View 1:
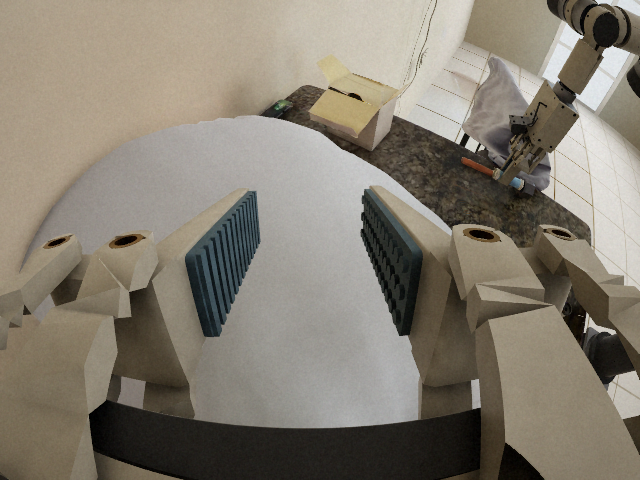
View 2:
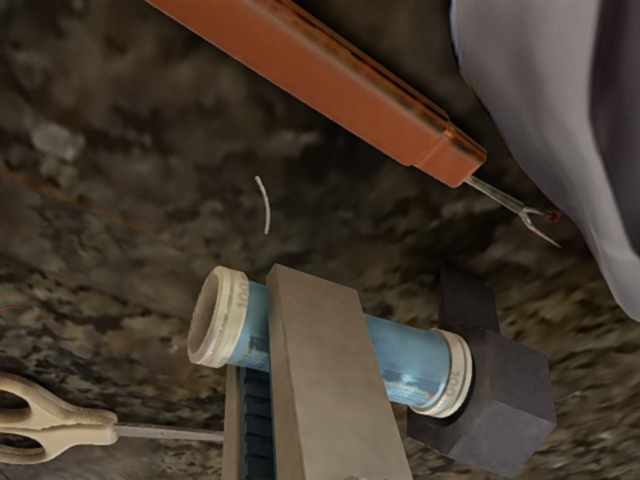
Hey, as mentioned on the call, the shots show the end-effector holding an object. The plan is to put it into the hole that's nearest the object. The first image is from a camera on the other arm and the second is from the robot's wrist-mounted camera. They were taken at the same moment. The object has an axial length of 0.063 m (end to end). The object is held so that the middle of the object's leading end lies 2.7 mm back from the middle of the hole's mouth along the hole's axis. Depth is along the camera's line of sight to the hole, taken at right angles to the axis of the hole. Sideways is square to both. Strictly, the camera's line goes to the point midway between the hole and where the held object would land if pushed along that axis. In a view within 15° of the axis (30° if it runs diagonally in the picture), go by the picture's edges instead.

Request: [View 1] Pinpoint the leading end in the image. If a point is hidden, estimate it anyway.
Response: [521, 185]
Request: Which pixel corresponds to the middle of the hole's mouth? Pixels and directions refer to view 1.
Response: [522, 187]
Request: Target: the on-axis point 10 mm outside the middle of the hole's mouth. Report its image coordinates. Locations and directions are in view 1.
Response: [517, 185]
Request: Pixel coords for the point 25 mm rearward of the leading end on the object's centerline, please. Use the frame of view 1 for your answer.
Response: [510, 180]
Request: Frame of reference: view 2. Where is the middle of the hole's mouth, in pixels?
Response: [444, 384]
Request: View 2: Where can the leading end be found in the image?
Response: [445, 375]
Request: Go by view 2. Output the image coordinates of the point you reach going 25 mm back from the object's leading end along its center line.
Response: [355, 352]
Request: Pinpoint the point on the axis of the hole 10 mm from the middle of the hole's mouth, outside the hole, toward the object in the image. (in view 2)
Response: [411, 371]
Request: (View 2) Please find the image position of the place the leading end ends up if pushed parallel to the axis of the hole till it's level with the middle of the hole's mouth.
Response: [454, 378]
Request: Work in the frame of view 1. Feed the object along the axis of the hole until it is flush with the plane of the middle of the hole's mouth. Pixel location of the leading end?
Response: [522, 185]
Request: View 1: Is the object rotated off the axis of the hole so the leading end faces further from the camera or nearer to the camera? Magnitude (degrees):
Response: 5.9° further
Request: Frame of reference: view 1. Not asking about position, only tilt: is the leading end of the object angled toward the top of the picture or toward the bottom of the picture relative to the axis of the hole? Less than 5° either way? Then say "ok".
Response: ok
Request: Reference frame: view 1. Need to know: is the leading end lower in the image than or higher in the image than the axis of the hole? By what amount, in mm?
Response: 2.7 mm higher
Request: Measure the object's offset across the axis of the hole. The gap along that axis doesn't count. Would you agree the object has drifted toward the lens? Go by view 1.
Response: No
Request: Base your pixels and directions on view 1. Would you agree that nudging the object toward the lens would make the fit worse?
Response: No
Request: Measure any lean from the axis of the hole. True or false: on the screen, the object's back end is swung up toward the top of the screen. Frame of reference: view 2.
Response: False
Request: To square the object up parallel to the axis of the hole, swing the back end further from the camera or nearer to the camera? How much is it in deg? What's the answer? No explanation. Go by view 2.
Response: 0.5° further
